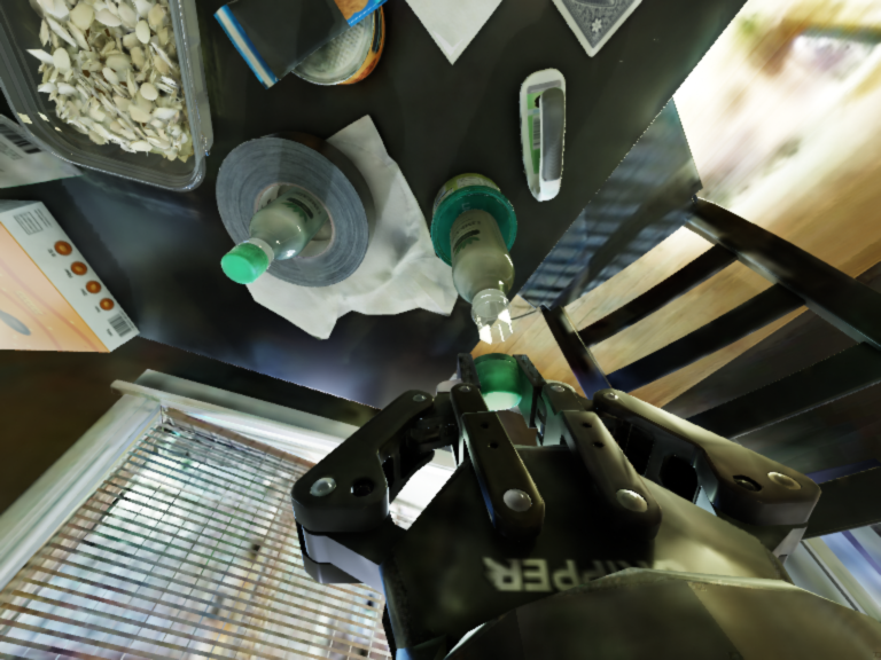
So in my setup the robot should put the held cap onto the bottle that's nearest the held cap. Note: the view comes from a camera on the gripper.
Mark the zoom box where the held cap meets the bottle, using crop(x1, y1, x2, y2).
crop(410, 320, 540, 450)
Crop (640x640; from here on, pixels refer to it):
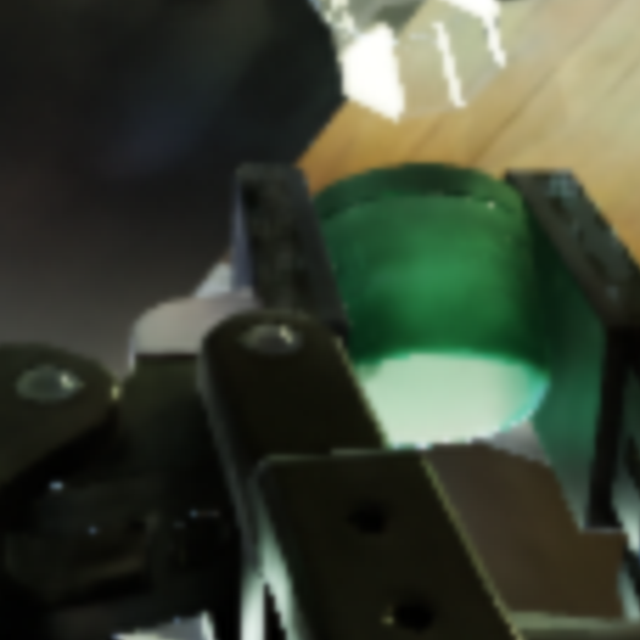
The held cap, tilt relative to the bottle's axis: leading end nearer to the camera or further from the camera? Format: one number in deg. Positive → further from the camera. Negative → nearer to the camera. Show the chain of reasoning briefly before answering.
If it were straight, the held cap would be seen about 46° from end-on
It's seen about 61° from end-on
Its tail end leans 61 - 46 = 15° further from the camera, so its leading end points nearer to the camera
So: -15
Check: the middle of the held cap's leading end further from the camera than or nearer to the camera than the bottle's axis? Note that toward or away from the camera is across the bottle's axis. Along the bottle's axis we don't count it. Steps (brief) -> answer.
Leading end at (407, 223), bottle at (420, 55)
Gap along the axis ≈ 25.2 mm
Pushed straight on, it lands at (381, 76)
Its miss has a component of 13.6 px further from the camera
Scale that way ≈ 6.29 px/mm
Offset = 13.6 / 6.29 = 2.2 mm
So: Further
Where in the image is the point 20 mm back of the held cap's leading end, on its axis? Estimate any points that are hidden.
(428, 395)
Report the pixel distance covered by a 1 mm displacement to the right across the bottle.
8.4
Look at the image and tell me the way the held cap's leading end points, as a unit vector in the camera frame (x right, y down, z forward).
[0.00, -0.80, 0.60]
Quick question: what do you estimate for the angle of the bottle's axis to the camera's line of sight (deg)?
40°
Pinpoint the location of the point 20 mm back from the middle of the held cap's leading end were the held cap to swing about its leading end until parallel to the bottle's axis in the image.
(433, 367)
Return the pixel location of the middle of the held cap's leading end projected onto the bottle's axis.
(452, 201)
